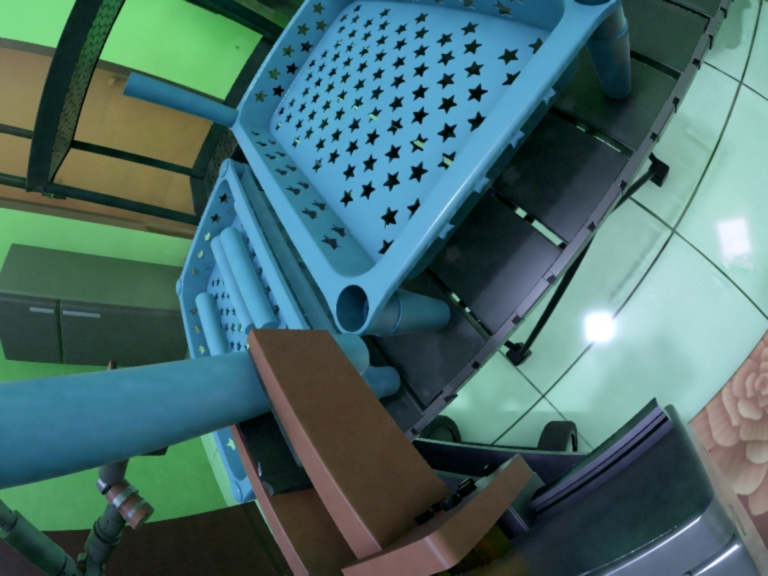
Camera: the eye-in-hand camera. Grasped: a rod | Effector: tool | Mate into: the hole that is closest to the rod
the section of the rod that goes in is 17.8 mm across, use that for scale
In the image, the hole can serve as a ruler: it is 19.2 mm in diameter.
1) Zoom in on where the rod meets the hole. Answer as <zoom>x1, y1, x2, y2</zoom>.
<zoom>200, 220, 440, 460</zoom>
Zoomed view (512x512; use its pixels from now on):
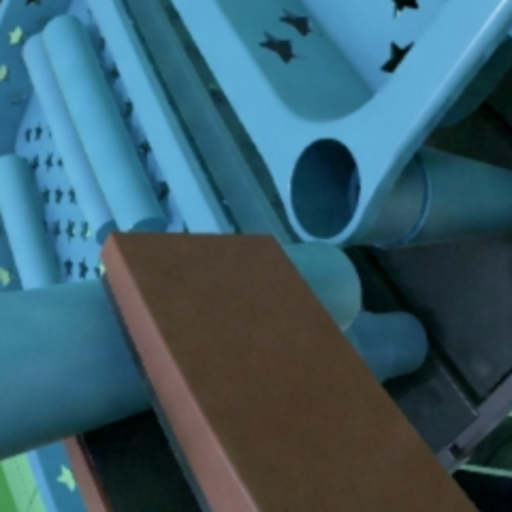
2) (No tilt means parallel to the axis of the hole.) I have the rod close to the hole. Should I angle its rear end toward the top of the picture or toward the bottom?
Top
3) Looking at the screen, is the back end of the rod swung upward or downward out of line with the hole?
downward
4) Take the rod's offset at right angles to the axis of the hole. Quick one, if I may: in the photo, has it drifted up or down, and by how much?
Down, 19 mm
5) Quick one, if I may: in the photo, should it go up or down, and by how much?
Up, 19 mm
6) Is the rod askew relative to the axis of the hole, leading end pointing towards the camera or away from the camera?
away
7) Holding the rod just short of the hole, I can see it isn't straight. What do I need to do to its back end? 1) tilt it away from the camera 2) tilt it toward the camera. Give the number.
1
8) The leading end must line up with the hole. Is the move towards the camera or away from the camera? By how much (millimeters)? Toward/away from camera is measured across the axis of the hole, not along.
away, 5 mm
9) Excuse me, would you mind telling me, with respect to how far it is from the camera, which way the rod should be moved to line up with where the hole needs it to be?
Farther from the camera
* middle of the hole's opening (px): (322, 188)
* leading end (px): (325, 287)
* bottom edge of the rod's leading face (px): (329, 333)
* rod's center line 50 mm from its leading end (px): (94, 351)
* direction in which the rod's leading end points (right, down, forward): [0.54, -0.03, 0.84]
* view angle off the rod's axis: 40°
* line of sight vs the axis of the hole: 46°
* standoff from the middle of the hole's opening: 4 mm
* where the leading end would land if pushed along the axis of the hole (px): (339, 286)
